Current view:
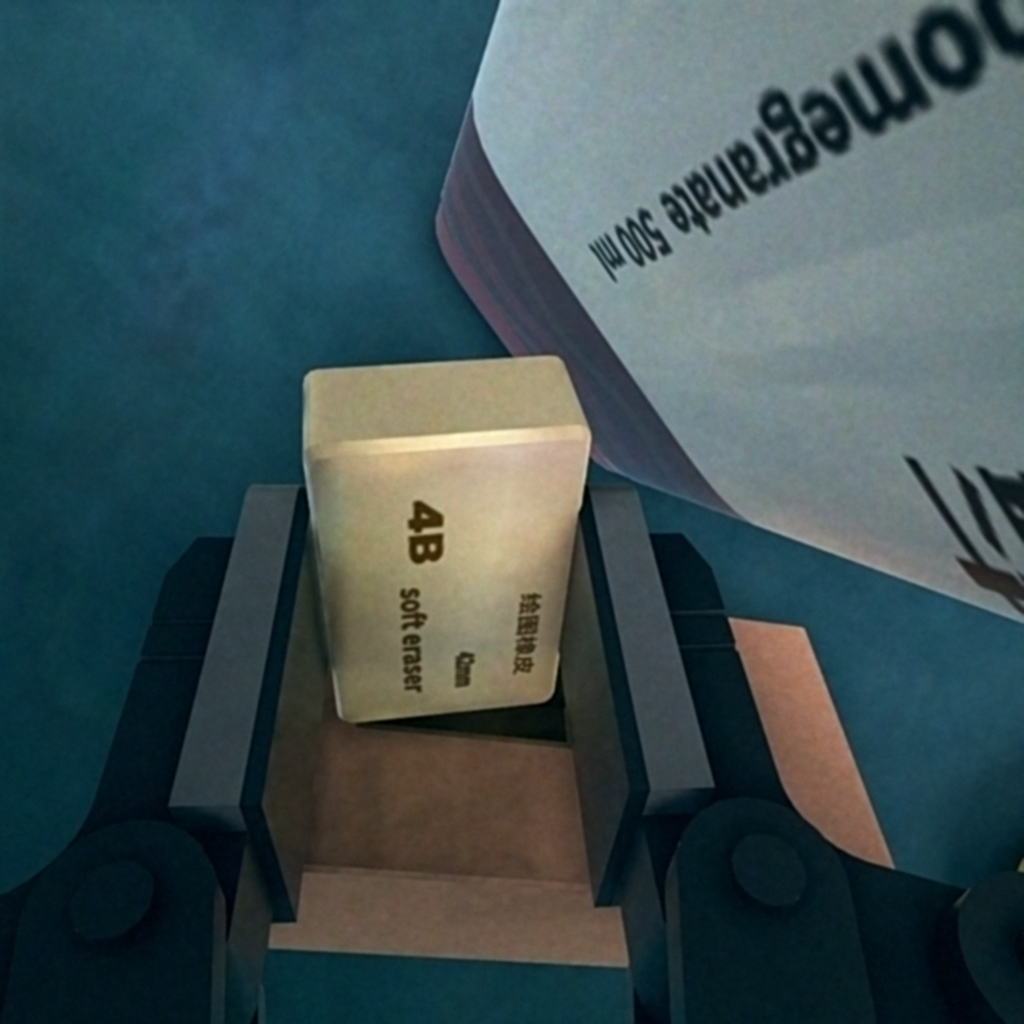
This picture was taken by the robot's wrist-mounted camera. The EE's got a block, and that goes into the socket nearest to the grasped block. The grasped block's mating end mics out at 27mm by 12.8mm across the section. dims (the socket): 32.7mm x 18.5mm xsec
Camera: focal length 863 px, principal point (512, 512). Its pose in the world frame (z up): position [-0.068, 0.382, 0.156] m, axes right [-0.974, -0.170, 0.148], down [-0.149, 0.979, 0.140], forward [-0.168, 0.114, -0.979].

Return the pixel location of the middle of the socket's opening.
(489, 677)
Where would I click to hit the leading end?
(444, 676)
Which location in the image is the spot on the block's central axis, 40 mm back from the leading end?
(439, 429)
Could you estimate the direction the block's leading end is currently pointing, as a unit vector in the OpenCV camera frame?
[-0.04, 0.73, 0.68]
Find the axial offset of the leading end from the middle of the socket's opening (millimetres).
4.4 mm
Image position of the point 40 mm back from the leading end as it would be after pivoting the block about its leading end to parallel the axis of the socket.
(513, 431)
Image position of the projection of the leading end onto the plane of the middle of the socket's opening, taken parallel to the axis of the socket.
(438, 696)
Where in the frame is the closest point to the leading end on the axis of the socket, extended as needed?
(495, 657)
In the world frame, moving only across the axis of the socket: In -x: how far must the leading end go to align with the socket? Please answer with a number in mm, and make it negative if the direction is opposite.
6.9
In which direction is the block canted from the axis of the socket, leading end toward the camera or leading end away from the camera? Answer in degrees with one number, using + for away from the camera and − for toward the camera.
3.6
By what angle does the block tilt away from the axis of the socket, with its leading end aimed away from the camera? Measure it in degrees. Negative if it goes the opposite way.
3.6
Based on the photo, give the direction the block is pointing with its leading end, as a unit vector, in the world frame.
[-0.18, 0.80, -0.57]
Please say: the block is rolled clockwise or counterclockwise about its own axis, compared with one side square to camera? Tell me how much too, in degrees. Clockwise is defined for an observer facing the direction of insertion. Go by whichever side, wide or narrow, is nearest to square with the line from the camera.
Counterclockwise, 5.6 deg
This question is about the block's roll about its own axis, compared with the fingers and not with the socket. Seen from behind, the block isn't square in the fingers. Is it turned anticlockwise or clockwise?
anticlockwise
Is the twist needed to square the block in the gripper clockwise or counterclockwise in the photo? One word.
clockwise
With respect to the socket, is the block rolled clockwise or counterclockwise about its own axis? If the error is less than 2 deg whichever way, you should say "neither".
Counterclockwise
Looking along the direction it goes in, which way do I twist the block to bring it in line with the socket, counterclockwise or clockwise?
Twist it 7.9° clockwise.
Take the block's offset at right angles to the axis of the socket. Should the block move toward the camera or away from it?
away
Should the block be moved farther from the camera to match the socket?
Yes
